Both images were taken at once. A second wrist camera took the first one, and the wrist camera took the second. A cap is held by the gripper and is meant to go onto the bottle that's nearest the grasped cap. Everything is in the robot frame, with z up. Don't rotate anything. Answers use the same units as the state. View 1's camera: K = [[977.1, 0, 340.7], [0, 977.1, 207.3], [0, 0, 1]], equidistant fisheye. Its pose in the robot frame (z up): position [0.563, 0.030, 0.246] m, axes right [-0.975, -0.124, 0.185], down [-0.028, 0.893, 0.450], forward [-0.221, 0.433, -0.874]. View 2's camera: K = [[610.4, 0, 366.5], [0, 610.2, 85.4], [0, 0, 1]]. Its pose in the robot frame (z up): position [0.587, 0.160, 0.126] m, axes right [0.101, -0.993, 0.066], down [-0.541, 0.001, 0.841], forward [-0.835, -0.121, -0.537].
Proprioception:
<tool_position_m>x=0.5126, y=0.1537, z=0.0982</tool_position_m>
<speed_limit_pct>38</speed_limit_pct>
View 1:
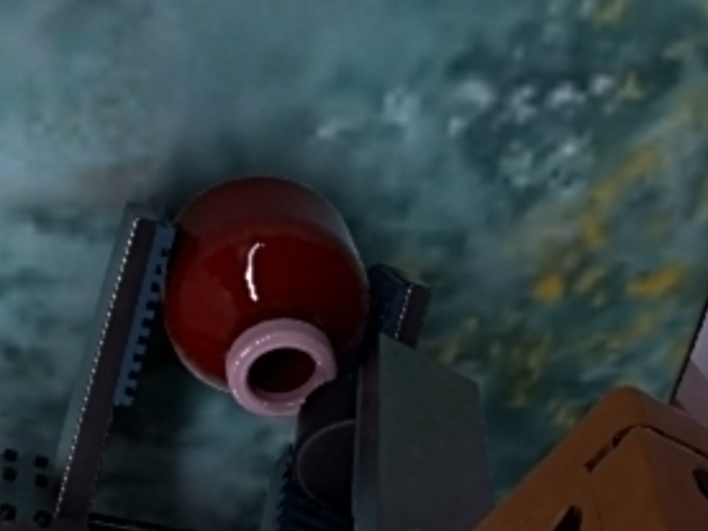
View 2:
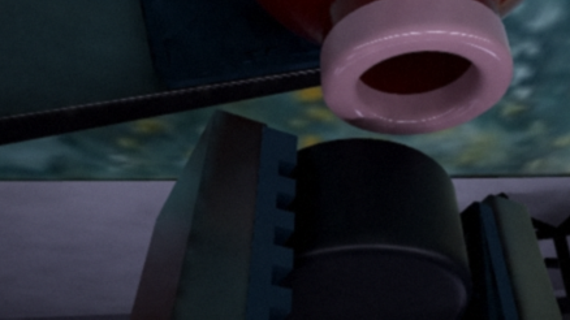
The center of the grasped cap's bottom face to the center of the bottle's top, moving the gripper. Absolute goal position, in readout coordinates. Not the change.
x=0.5279, y=0.1473, z=0.0907
